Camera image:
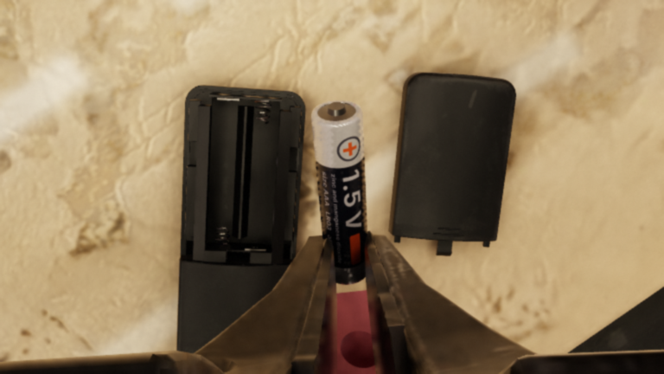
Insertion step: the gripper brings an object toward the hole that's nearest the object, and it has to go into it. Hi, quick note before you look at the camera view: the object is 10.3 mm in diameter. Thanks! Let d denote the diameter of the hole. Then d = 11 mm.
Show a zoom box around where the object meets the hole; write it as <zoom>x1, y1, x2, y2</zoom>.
<zoom>210, 44, 540, 374</zoom>
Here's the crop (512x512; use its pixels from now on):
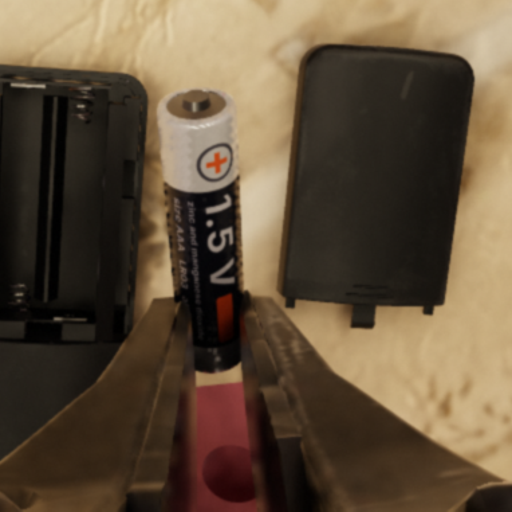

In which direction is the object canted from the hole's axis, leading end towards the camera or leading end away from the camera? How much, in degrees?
Towards, 4°

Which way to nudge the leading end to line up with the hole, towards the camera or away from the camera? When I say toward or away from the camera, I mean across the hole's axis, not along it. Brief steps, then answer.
Leading end at [212, 351], hole at [234, 473]
Gap along the axis ≈ 24.1 mm
Pushed straight in, it lands at [190, 441]
Its miss has a component of 17.9 px away from the camera
Scale that way ≈ 5.0 px/mm
Offset = 17.9 / 5.0 = 3.6 mm
Answer: Towards

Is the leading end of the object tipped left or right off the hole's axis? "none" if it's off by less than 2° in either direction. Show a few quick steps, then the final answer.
Leading end at [212, 351]
30 mm back along its center line: [201, 188]
If it were straight, that would be at [247, 206]
The difference has a component of 49.6 px left
At about 7.43 px/mm, that's 49.6 / 7.43 = 6.7 mm
Its rear end leans asin(6.7 / 30) = 13° that way, so its leading end points right
Answer: Right
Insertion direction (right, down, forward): [-0.14, 0.73, 0.67]
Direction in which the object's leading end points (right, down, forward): [0.06, 0.81, 0.58]
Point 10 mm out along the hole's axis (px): [245, 438]
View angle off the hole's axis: 34°
